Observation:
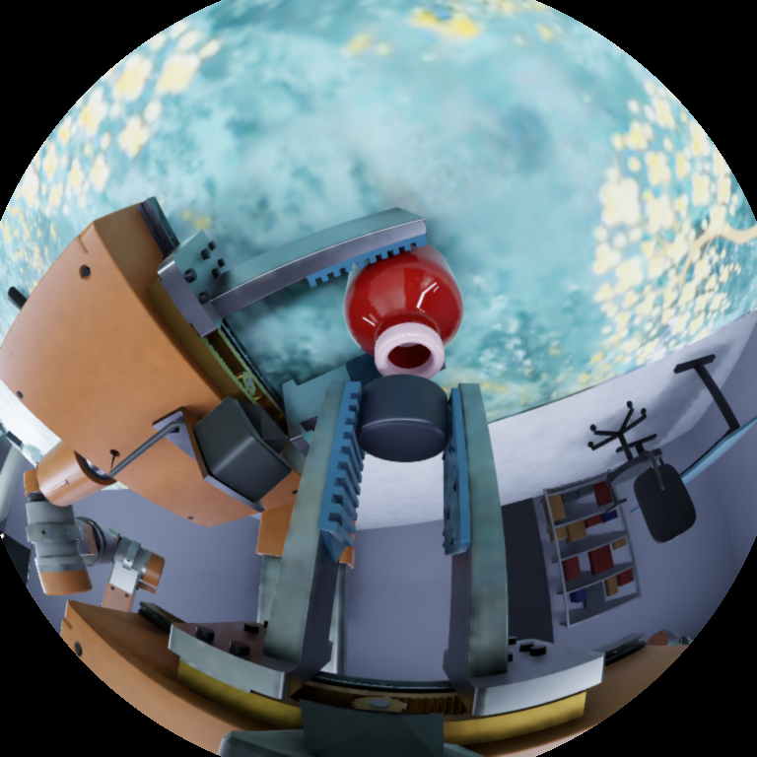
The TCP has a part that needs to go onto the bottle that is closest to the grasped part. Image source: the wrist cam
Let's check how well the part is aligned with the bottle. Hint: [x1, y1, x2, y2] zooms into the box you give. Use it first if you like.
[310, 290, 500, 480]
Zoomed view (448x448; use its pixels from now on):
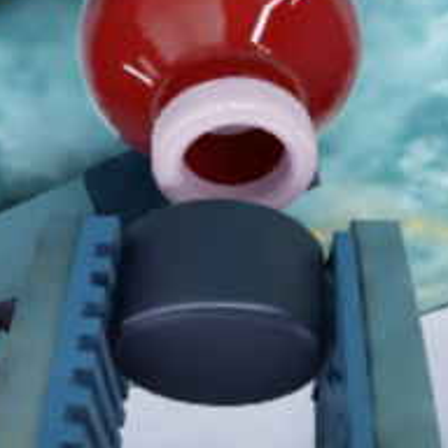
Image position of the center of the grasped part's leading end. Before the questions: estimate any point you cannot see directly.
(221, 265)
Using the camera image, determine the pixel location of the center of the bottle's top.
(235, 170)
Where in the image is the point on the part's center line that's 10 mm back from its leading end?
(217, 335)
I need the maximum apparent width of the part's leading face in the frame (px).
207 px
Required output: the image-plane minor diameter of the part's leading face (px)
123 px
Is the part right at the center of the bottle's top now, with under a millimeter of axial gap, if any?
no
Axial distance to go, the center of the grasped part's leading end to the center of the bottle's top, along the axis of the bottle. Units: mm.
11.2 mm
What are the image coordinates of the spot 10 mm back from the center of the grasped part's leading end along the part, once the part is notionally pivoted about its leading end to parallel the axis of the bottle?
(225, 334)
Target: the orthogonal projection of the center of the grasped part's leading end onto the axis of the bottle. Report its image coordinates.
(242, 236)
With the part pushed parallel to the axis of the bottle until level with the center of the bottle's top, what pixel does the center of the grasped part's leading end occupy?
(216, 200)
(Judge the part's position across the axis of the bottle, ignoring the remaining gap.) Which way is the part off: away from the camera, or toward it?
away
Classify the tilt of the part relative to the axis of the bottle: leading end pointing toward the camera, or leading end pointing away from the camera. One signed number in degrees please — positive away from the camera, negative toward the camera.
-1
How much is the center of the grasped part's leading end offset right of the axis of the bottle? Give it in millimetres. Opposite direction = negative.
-2.9
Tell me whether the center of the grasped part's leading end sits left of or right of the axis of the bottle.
left
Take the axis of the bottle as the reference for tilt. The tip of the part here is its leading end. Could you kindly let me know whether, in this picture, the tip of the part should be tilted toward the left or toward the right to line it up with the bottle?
The tip should be tilted toward the left.
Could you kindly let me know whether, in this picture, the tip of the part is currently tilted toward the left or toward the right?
The tip is tilted toward the right.
